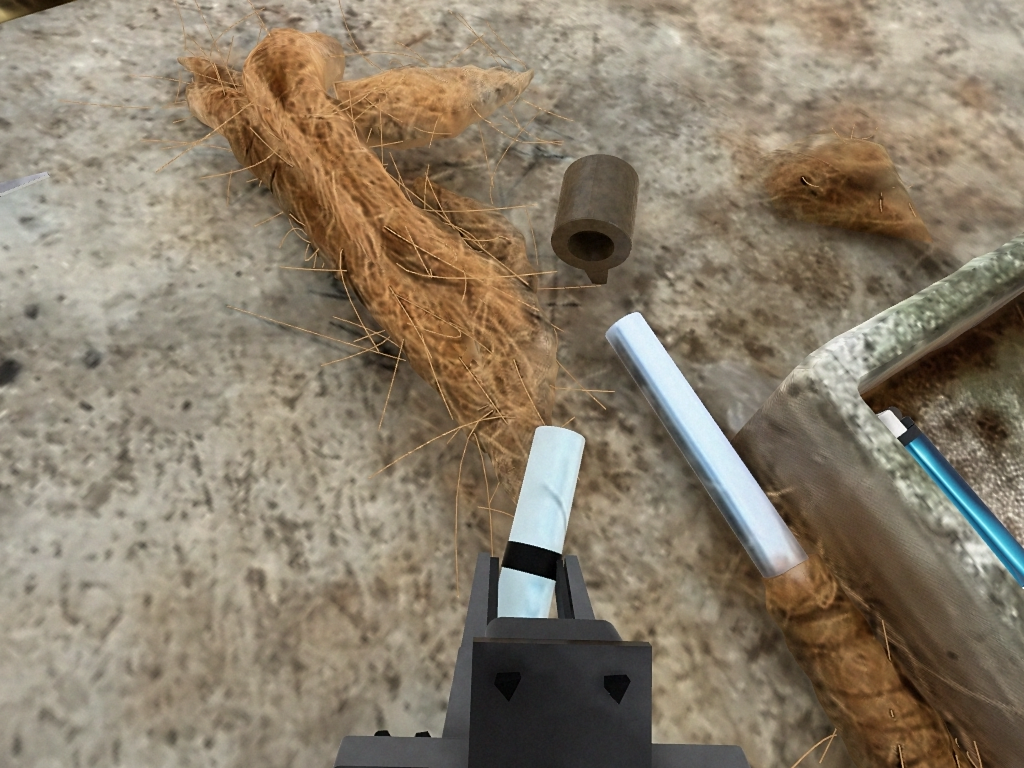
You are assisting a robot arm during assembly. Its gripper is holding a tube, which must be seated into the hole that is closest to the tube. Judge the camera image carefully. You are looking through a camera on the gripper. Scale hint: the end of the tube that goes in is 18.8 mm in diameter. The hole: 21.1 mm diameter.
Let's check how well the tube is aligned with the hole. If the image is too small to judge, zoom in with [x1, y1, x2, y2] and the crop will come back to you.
[270, 140, 870, 740]
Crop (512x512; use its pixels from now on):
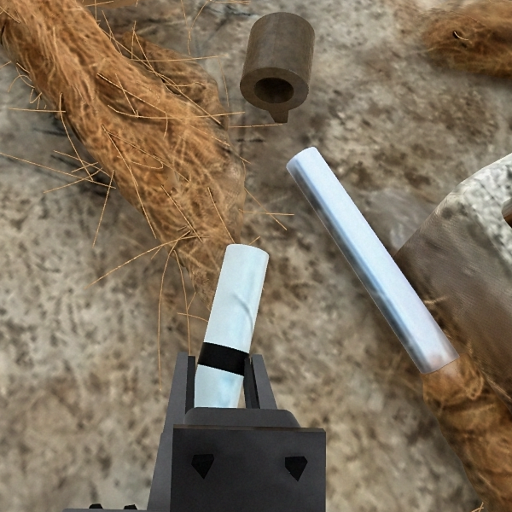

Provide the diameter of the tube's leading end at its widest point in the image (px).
43

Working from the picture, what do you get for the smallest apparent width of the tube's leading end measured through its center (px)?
12

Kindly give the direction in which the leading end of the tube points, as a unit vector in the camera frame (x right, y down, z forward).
[0.24, -0.91, 0.34]

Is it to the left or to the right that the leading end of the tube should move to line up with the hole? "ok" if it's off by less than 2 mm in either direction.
ok

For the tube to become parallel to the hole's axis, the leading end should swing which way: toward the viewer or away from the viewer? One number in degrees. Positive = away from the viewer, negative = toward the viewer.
3.2

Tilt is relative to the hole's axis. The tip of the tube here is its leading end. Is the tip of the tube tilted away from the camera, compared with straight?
No

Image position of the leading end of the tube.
(247, 251)

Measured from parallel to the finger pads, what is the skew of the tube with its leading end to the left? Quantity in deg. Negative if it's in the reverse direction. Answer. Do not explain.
-12.5

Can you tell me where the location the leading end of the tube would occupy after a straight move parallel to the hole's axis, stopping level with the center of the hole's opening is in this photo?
(274, 86)

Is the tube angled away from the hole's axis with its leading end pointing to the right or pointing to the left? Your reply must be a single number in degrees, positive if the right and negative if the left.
3.4

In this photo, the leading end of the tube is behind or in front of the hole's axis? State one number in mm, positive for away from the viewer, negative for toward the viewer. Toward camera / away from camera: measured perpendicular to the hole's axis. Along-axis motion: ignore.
-3.9

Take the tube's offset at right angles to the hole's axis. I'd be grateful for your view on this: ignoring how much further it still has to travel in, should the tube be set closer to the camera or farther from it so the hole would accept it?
farther

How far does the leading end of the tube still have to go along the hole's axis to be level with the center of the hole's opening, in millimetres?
91.5 mm

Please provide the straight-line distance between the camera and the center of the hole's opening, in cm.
25.4 cm
